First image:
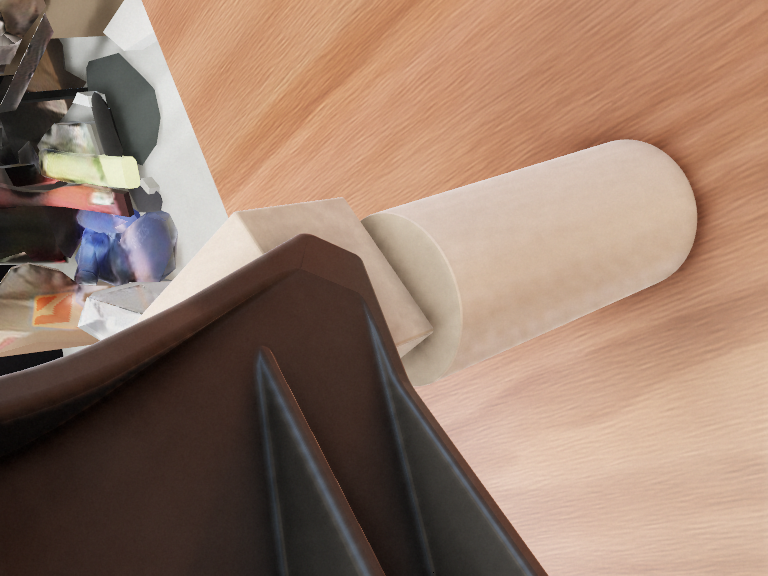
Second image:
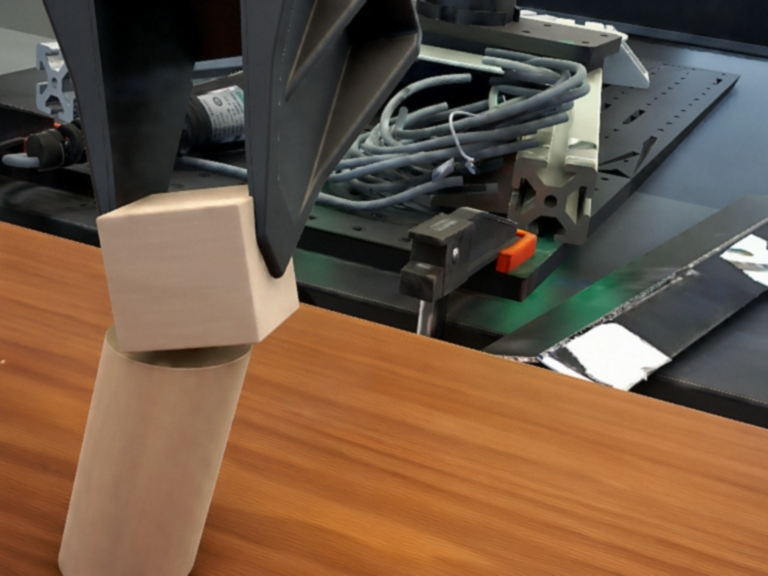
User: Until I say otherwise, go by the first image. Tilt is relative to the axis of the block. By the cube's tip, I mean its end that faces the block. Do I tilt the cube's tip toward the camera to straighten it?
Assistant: Yes.
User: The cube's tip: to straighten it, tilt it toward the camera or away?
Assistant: Toward, by 16°.
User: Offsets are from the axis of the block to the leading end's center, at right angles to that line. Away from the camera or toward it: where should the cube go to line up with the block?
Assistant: Toward it
